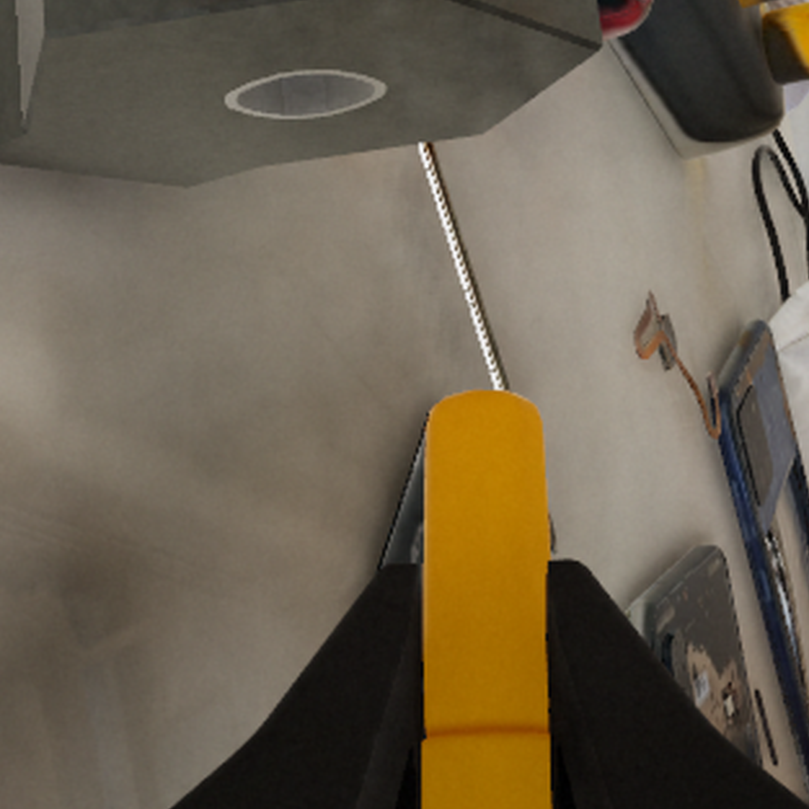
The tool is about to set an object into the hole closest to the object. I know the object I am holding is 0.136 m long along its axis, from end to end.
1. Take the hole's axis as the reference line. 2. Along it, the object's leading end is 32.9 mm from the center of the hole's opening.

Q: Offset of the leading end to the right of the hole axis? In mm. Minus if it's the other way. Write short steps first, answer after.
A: Leading end at x=484, y=401, hole at x=306, y=95
Gap along the axis ≈ 32.9 mm
Pushed straight in, it lands at x=446, y=79
Its miss has a component of 141.2 px right
Scale that way ≈ 9.82 px/mm
Offset = 141.2 / 9.82 = 14.4 mm
Answer: +14.4
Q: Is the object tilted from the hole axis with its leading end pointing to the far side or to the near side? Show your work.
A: If it were straight, the object would be seen about 87° from end-on
It's seen about 71° from end-on
Its back end leans 87 - 71 = 16° to the near side, so its leading end points to the far side
Answer: far side
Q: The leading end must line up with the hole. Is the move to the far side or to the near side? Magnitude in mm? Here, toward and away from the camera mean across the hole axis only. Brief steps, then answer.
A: Leading end at x=484, y=401, hole at x=306, y=95
Gap along the axis ≈ 32.9 mm
Pushed straight in, it lands at x=446, y=79
Its miss has a component of 3.0 px to the near side
Scale that way ≈ 2.89 px/mm
Offset = 3.0 / 2.89 = 1.0 mm
Answer: far side, 1.0 mm
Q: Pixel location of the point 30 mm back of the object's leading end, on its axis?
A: x=490, y=730
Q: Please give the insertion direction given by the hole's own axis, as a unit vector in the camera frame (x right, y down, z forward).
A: [-0.12, -0.98, 0.18]
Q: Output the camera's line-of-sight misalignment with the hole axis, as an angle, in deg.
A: 73 degrees
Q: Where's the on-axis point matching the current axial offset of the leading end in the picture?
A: x=337, y=418
